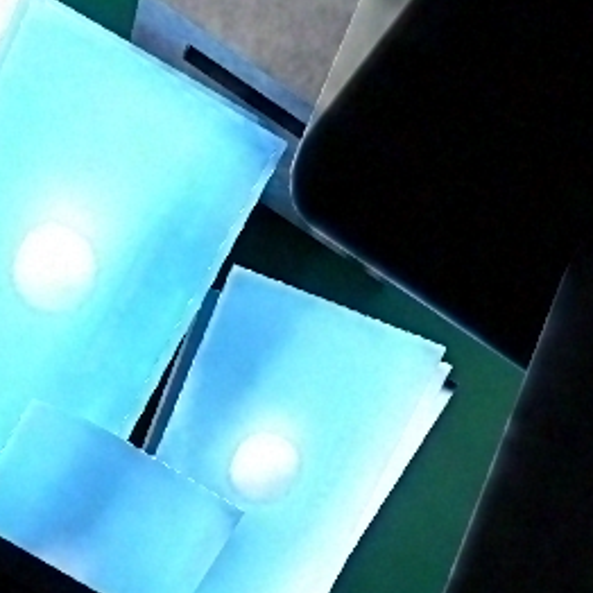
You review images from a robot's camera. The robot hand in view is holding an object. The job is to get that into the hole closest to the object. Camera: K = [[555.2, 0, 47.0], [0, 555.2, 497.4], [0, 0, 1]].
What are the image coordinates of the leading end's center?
[142, 450]
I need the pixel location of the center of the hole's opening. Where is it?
[308, 136]
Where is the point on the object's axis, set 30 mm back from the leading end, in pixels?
[77, 558]
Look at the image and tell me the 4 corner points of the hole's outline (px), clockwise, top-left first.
[187, 42], [435, 213], [418, 220], [181, 57]
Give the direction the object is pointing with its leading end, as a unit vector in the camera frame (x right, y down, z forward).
[0.50, -0.86, -0.12]
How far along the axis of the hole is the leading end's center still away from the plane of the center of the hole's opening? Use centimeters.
7.3 cm
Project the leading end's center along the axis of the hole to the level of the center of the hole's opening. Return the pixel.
[330, 153]
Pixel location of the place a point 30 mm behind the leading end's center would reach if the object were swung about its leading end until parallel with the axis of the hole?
[76, 555]
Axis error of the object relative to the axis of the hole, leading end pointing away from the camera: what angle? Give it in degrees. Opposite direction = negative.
5
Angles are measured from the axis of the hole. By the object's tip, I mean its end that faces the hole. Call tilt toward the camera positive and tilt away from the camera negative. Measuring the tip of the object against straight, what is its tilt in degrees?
-5°
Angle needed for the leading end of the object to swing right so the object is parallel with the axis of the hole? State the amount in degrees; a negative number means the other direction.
1
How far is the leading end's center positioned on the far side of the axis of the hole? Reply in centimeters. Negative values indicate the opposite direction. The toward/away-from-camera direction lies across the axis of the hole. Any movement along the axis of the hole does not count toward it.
0.2
